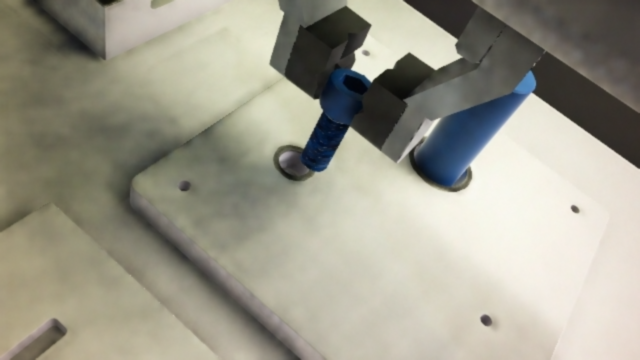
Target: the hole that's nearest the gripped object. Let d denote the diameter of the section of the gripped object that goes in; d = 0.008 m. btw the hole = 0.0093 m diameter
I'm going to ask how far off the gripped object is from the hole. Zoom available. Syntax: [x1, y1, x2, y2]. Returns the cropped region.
[190, 80, 370, 260]
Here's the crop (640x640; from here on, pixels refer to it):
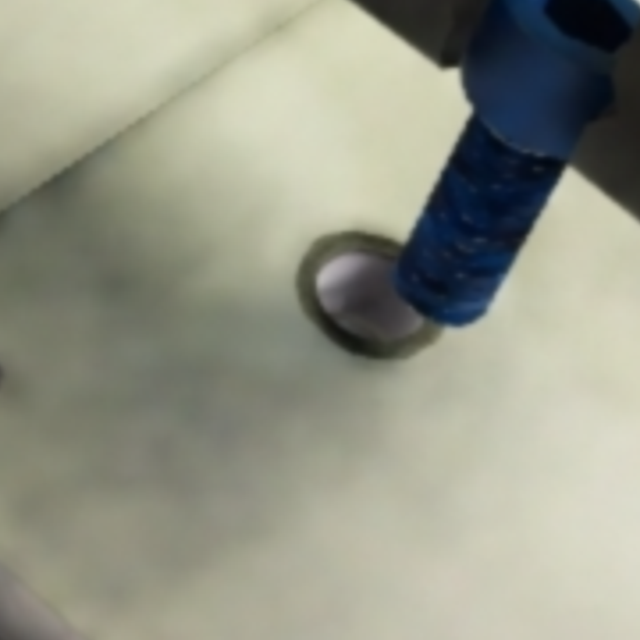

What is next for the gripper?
Tilt the gripped object's upper end 2° left and 8° towards the camera, pivoting on its lower end. Shift the gripped object 4.7 mm left and 2.1 mm away from the camera. Then slide it straight in.

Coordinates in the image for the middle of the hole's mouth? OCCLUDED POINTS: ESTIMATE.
(372, 293)

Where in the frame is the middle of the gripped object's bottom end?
(438, 292)

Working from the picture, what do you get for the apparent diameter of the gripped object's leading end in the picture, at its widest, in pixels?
103 px

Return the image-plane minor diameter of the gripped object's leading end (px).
66 px

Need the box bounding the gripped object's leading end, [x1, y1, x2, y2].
[389, 254, 485, 331]

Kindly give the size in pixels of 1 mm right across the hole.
12.4

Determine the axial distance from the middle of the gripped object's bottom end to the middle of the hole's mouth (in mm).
5.8 mm

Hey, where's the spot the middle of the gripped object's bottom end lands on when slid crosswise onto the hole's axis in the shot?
(391, 249)

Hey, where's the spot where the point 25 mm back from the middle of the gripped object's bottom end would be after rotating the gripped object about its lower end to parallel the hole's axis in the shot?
(543, 71)

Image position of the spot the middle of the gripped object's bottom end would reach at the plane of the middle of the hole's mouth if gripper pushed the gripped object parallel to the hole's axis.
(417, 335)

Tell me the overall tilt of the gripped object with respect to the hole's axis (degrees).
9°
